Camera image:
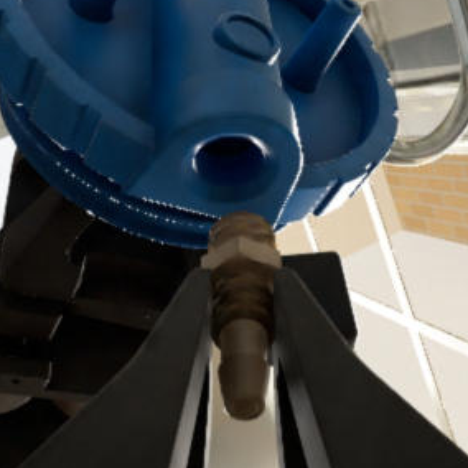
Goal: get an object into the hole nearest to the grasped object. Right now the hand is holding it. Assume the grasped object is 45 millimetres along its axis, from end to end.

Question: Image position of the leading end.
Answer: (242, 238)
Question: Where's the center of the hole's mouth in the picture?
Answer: (229, 169)
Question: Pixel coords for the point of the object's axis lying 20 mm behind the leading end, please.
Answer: (243, 301)
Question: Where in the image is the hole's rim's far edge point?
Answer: (232, 199)
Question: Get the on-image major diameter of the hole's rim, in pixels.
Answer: 90
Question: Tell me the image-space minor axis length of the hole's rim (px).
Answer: 63
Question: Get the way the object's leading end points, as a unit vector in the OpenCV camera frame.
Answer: [0.03, -0.54, 0.84]
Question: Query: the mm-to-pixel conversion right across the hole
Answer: 5.2
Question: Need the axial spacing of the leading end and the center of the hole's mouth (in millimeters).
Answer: 6.3
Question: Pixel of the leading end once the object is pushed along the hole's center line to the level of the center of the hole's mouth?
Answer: (239, 214)
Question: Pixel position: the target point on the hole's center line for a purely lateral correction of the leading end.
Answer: (231, 194)
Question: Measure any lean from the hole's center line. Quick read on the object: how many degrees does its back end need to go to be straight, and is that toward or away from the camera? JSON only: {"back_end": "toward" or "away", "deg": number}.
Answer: {"back_end": "away", "deg": 18}
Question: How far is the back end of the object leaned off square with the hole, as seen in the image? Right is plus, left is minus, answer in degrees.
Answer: -3°
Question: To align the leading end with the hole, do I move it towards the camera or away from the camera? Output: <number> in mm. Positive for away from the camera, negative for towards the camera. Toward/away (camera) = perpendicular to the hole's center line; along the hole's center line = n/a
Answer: -13.3
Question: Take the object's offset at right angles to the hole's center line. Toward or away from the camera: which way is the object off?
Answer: Away from the camera
